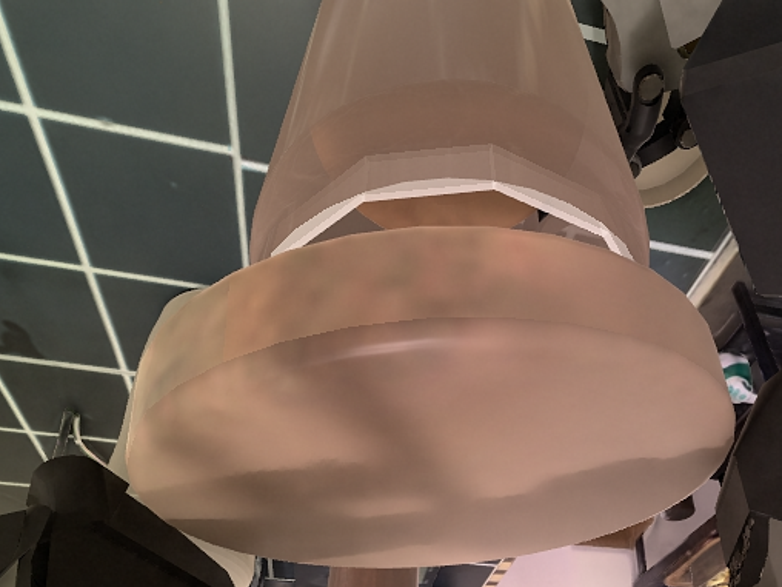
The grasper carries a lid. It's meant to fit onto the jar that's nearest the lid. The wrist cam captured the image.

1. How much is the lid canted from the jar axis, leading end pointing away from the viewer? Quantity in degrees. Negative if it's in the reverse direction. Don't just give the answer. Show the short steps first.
Leading end at [434, 420]
10 mm back along its center line: [437, 465]
If it were straight, that would be at [434, 461]
The difference has a component of 5.1 px away from the viewer
At about 2.84 px/mm, that's 5.1 / 2.84 = 1.8 mm
Its rear end leans asin(1.8 / 10) = 10° that way, so its leading end points toward the viewer
Answer: -10

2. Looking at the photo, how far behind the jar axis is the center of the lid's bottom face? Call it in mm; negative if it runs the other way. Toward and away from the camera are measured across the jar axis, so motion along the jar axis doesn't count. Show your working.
Leading end at [434, 420], jar at [454, 365]
Gap along the axis ≈ 29.2 mm
Pushed straight on, it lands at [434, 321]
Its miss has a component of 44.0 px toward the viewer
Scale that way ≈ 2.96 px/mm
Offset = 44.0 / 2.96 = 14.9 mm
Answer: -14.9

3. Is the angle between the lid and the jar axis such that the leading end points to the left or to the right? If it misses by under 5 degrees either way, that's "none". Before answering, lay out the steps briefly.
Leading end at [434, 420]
10 mm back along its center line: [437, 465]
If it were straight, that would be at [434, 461]
The difference has a component of 3.2 px to the right
At about 5.13 px/mm, that's 3.2 / 5.13 = 0.6 mm
Its rear end leans asin(0.6 / 10) = 3° that way, so its leading end points to the left
Answer: none
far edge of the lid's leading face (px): [436, 506]
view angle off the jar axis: 47 degrees
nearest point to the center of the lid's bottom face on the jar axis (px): [456, 461]
